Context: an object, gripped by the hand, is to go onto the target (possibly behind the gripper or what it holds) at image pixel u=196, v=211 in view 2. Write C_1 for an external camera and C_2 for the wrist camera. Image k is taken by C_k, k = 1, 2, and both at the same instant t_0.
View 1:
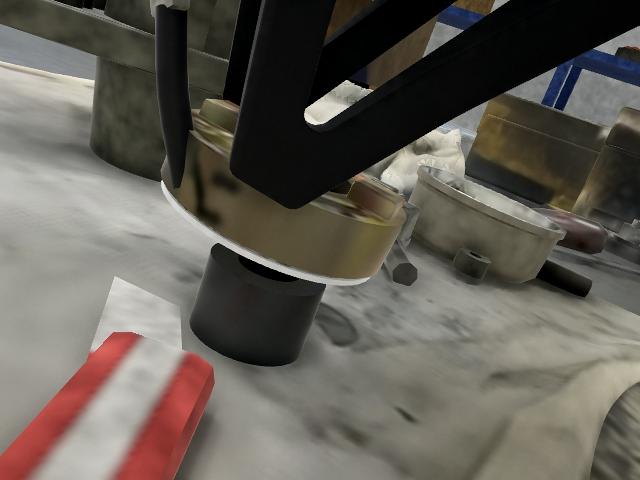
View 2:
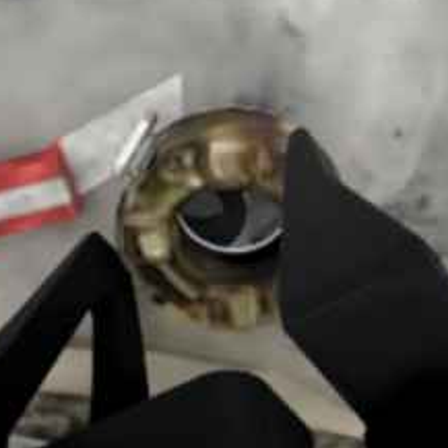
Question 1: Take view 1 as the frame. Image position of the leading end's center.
(271, 221)
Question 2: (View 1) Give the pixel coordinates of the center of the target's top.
(269, 266)
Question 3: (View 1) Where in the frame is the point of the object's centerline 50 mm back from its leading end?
(369, 11)
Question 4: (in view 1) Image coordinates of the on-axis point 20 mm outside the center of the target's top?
(298, 180)
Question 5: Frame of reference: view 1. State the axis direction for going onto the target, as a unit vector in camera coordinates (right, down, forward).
[-0.33, 0.90, 0.28]
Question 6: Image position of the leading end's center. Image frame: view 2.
(233, 201)
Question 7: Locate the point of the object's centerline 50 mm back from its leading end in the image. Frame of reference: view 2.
(228, 345)
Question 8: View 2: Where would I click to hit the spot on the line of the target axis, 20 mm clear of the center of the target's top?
(190, 250)
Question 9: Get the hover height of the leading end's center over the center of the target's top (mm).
6.4 mm
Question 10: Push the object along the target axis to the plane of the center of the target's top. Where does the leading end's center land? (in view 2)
(234, 190)
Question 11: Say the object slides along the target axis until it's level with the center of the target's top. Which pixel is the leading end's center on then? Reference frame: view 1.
(262, 246)
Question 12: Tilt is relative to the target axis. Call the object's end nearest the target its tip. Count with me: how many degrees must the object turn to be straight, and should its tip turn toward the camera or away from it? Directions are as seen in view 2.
6 degrees, away from the camera.
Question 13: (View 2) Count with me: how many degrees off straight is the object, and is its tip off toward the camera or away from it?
6 degrees, toward the camera.
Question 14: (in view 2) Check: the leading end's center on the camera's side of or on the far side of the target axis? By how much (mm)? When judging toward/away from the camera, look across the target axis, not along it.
Camera's side, 6.9 mm
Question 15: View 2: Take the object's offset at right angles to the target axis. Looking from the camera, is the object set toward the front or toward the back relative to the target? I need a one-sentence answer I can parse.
It is set toward the front.
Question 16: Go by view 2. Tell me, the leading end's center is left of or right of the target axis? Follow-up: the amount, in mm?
Right, 9.2 mm
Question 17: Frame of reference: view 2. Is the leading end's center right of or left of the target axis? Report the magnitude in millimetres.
Right, 9.2 mm
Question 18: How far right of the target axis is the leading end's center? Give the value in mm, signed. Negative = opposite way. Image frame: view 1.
-2.8
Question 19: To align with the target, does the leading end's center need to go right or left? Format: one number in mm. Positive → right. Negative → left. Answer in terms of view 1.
+2.8
